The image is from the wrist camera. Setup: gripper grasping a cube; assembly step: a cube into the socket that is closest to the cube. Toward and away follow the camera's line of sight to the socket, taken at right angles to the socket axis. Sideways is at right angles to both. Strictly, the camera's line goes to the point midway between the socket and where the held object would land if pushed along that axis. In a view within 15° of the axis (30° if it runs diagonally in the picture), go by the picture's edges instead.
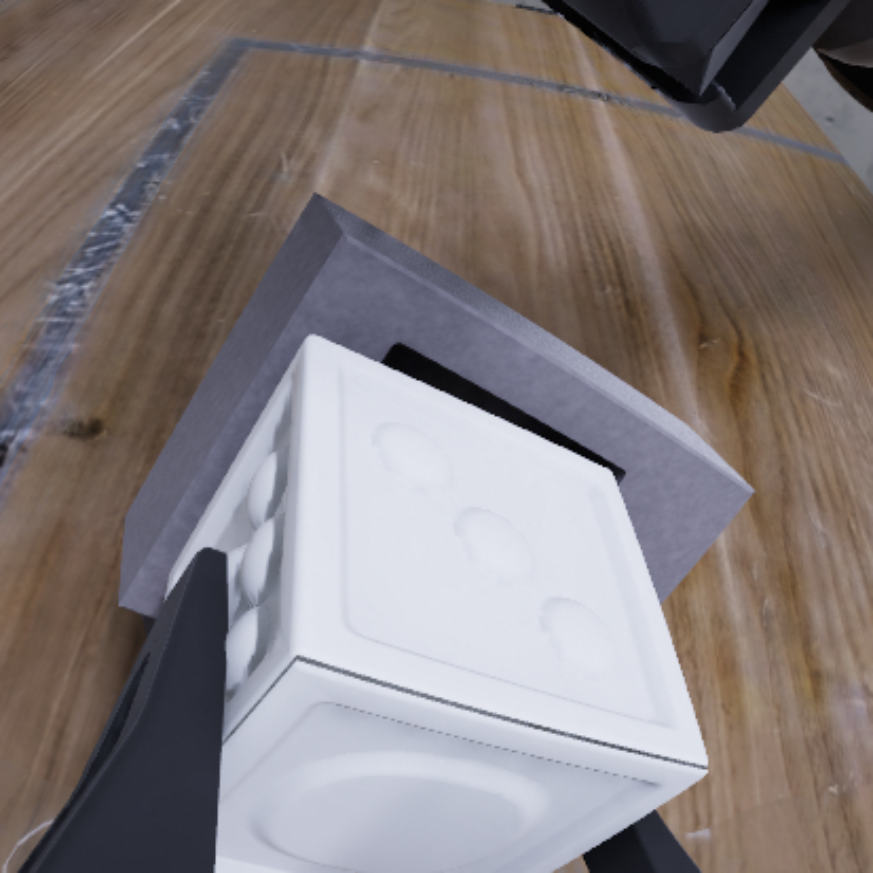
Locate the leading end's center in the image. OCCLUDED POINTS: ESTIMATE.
(382, 524)
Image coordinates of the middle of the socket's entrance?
(434, 533)
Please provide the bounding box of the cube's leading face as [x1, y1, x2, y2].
[168, 328, 614, 659]
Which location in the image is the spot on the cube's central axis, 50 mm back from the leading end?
(397, 813)
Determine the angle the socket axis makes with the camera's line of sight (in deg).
39°
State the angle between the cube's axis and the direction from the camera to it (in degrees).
44°
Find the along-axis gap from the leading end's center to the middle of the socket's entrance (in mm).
9.8 mm
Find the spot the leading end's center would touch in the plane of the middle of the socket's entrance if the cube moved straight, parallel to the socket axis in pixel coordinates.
(370, 491)
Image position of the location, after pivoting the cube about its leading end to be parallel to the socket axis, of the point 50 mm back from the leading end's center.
(473, 771)
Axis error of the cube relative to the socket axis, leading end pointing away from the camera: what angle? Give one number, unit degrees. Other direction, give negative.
-5
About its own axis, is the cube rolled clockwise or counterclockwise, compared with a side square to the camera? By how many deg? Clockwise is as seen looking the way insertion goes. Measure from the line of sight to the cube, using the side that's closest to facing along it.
Clockwise, 33°
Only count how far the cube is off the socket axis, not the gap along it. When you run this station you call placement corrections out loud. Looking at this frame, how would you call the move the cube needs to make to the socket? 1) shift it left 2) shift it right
2
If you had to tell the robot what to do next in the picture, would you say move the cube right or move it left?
I'd say move it right.
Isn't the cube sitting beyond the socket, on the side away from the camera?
No
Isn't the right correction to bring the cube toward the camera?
No
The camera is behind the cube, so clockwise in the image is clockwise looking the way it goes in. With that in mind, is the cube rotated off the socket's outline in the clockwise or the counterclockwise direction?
It's rotated off in the counterclockwise direction.
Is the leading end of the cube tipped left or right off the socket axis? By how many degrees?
Right, 12°
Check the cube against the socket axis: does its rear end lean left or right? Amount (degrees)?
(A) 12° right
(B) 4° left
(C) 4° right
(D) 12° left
D
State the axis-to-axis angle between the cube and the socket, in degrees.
13°
